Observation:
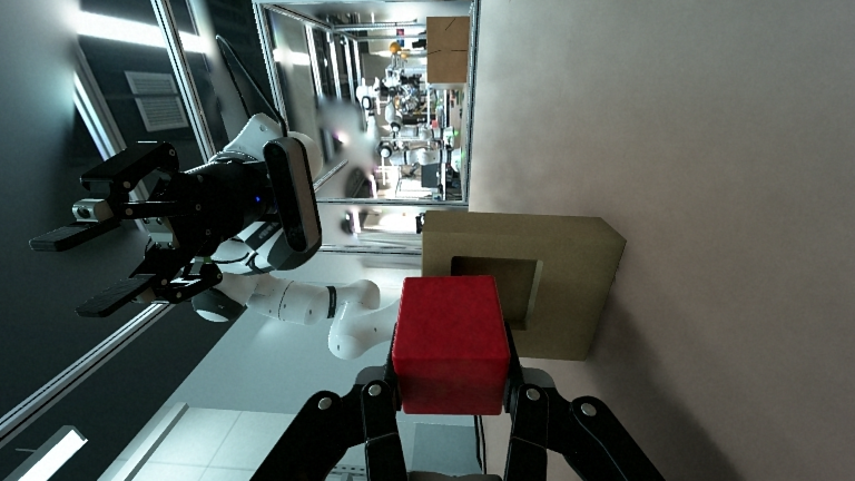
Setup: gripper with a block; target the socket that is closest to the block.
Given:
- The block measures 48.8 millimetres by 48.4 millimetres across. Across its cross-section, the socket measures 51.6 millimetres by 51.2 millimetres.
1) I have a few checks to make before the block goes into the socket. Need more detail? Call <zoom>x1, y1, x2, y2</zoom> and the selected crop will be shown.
<zoom>280, 171, 590, 481</zoom>
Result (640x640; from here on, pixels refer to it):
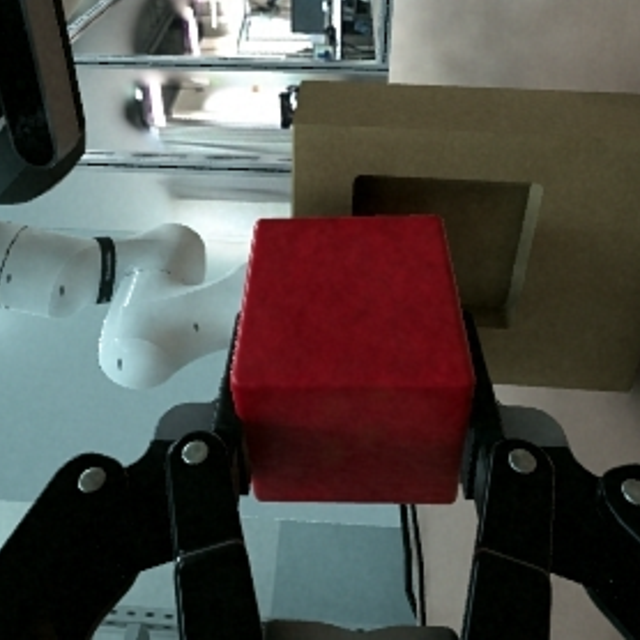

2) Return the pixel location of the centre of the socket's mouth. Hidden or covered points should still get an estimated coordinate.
(437, 256)

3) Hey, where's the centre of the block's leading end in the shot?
(349, 278)

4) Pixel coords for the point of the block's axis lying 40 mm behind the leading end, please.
(352, 410)

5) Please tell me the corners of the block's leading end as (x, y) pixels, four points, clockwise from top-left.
(254, 214), (442, 211), (431, 334), (271, 334)

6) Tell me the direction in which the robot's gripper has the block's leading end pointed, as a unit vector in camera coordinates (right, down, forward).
[0.04, -0.58, 0.82]

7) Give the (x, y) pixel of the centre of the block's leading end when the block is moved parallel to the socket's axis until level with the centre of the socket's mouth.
(349, 257)

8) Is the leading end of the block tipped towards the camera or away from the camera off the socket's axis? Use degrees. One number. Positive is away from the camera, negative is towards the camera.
-8.5

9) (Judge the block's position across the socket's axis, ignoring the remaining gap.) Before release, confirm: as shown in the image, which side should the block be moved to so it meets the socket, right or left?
Right

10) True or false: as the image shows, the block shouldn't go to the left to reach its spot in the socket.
True

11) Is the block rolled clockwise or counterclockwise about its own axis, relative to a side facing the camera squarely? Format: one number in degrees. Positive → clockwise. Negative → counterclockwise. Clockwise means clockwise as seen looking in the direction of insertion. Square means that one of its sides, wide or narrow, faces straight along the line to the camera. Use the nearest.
-0.3

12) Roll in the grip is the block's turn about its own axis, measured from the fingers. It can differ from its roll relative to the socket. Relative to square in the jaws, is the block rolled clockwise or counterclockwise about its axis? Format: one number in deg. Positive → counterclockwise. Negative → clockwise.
1.2

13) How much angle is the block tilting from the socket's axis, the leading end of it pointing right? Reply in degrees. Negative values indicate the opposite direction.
-0.3

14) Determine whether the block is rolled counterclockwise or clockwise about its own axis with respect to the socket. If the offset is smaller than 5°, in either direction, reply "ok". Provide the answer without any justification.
ok

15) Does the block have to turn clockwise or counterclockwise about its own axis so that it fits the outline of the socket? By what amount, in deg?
clockwise, 4.0°

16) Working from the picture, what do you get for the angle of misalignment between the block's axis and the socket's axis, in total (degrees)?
8.5°
